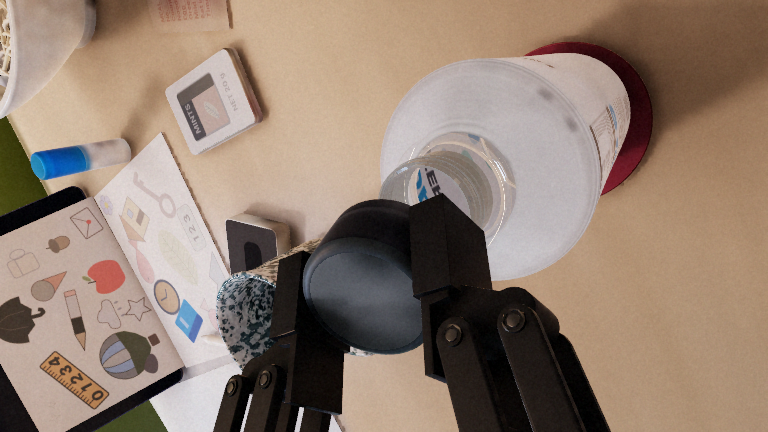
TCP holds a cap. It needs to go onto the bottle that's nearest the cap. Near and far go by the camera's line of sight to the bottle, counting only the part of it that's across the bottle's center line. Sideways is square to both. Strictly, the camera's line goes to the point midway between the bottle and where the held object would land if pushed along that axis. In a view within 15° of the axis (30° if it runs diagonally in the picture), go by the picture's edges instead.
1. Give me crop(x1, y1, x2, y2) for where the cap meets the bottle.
crop(280, 60, 550, 330)
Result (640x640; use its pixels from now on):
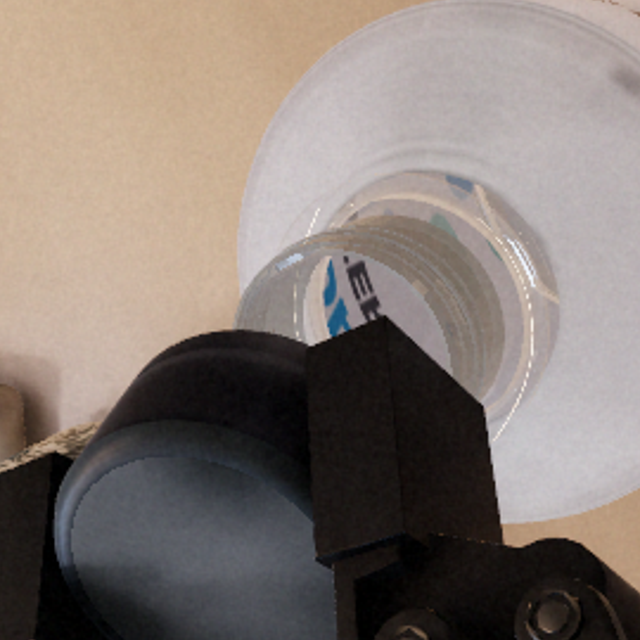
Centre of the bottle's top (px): [337, 366]
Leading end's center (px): [263, 464]
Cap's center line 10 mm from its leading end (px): [232, 524]
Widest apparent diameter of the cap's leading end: 309 px
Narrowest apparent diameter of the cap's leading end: 241 px
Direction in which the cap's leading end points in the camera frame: [0.30, -0.49, 0.82]
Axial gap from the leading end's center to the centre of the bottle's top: 5 mm
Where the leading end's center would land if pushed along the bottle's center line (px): [286, 446]
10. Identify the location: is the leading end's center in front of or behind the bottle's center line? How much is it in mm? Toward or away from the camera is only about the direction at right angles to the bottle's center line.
11 mm behind
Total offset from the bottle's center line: 11 mm
